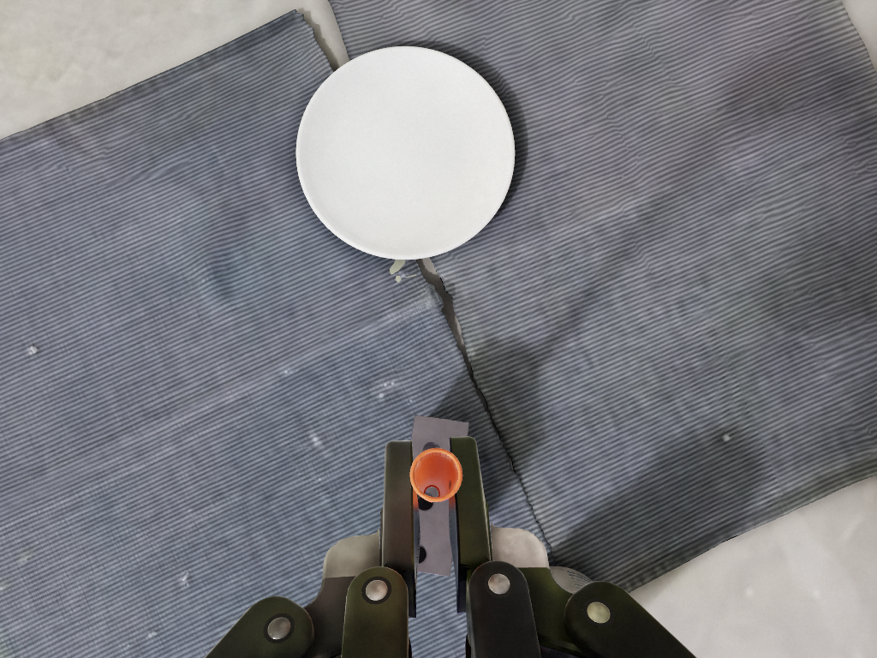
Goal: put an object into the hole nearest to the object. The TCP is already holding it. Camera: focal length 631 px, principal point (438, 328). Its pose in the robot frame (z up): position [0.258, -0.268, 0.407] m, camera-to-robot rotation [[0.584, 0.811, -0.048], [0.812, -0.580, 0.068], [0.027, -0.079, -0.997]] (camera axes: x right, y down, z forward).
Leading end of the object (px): (431, 493)
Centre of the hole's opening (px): (424, 500)
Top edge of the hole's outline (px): (424, 491)
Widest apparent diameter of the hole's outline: 19 px
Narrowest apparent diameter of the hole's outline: 19 px
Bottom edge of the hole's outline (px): (424, 510)
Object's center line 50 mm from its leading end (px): (432, 492)
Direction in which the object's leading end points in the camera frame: [-0.01, 0.26, 0.96]
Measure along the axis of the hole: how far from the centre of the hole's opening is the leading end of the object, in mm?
Can't tell exactly from nearly end-on: probably 0 to 31 mm. A look from the side would help.
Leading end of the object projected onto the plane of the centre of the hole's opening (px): (431, 495)
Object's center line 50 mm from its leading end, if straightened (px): (432, 479)
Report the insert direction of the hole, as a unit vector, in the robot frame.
[0.24, -0.16, -0.96]
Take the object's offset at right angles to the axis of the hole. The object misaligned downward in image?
No
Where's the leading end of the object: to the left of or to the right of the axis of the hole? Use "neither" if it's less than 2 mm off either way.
Right
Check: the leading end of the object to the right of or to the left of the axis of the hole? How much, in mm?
Right, 4 mm
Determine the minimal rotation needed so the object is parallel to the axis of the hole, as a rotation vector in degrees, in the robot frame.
[-4, -5, 0]
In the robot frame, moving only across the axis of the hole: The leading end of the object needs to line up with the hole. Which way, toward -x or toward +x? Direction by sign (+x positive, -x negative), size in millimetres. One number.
0
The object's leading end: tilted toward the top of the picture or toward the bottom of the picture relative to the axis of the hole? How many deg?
Up, 6°
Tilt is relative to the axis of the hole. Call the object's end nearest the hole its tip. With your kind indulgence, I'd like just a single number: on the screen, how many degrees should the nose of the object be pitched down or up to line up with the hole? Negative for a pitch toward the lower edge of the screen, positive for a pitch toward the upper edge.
-6°
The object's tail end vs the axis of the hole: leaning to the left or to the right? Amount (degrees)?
0°
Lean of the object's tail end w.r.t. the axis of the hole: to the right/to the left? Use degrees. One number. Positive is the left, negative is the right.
0
